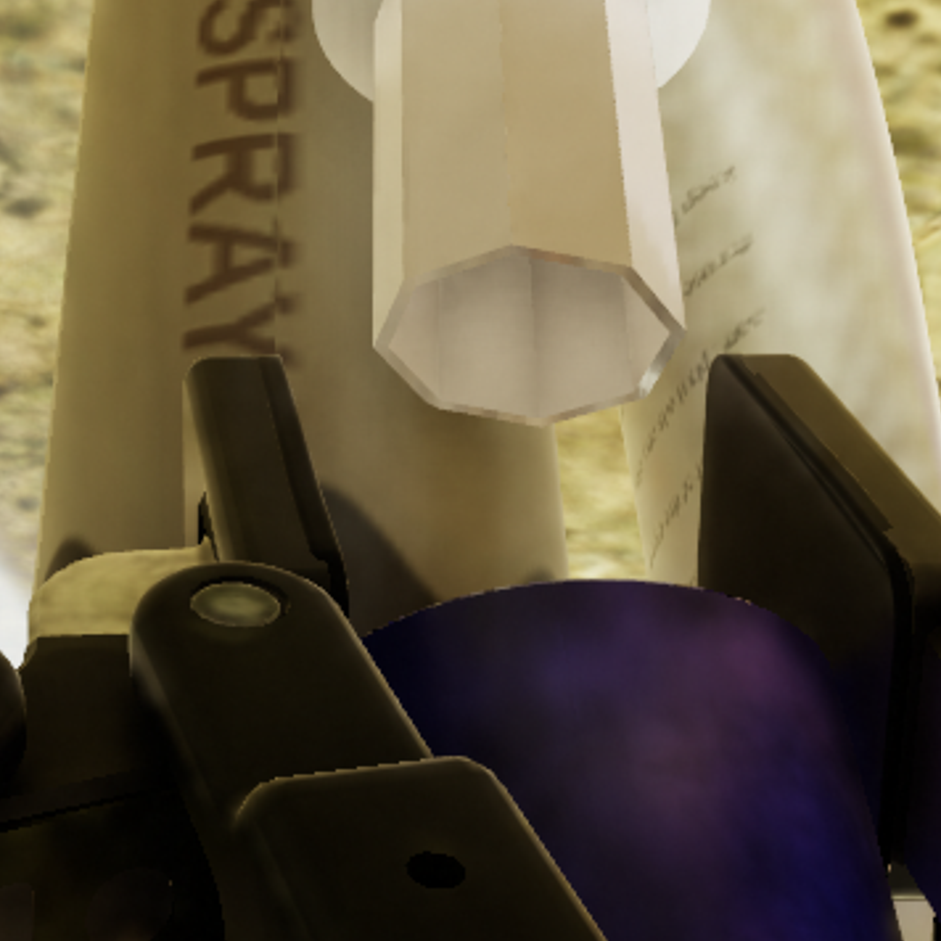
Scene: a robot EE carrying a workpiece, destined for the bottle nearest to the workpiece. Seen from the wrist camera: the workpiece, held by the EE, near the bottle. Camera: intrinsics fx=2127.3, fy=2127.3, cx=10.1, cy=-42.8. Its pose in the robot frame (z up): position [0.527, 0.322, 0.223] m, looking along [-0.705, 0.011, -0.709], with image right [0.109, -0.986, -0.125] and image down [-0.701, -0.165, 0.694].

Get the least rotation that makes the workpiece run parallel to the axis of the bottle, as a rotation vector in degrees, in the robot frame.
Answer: [-6, -2, 0]
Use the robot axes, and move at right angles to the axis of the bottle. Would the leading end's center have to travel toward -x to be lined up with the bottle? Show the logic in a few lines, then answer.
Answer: Move to the right ≈ -0.9 mm, along [0.31, -0.95, 0.00]
Move further from the camera ≈ 1.4 mm, along [-0.95, -0.31, 0.00]
x: -0.9 × 0.31 + 1.4 × -0.95 = -1.6 mm
Answer: yes
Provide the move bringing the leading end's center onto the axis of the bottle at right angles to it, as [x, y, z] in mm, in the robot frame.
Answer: [-1.6, 0.4, 0.0]
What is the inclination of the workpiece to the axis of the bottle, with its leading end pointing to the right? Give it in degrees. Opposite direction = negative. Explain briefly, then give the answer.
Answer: Leading end at [560, 711]
10 mm back along its center line: [587, 860]
If it were straight, that would be at [569, 860]
The difference has a component of 17.3 px to the right
At about 16.22 px/mm, that's 17.3 / 16.22 = 1.1 mm
Its back end leans asin(1.1 / 10) = 6° that way, so its leading end points to the left
Answer: -6
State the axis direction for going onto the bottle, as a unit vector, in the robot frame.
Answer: [0.00, 0.00, -1.00]
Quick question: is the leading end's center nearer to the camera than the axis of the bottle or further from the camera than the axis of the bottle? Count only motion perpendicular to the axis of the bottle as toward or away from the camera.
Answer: nearer
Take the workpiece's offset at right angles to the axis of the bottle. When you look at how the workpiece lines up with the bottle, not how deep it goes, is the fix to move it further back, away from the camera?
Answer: Yes
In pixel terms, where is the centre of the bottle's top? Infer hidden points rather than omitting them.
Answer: [526, 340]
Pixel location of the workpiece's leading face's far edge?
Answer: [566, 827]
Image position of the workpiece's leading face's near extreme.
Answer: [553, 575]
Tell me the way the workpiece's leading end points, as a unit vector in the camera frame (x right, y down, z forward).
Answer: [0.02, -0.69, 0.73]
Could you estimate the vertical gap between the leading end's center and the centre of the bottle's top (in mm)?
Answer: 31.4 mm
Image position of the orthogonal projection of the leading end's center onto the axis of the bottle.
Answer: [548, 721]
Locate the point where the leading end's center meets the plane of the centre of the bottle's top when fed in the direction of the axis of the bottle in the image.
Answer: [536, 329]
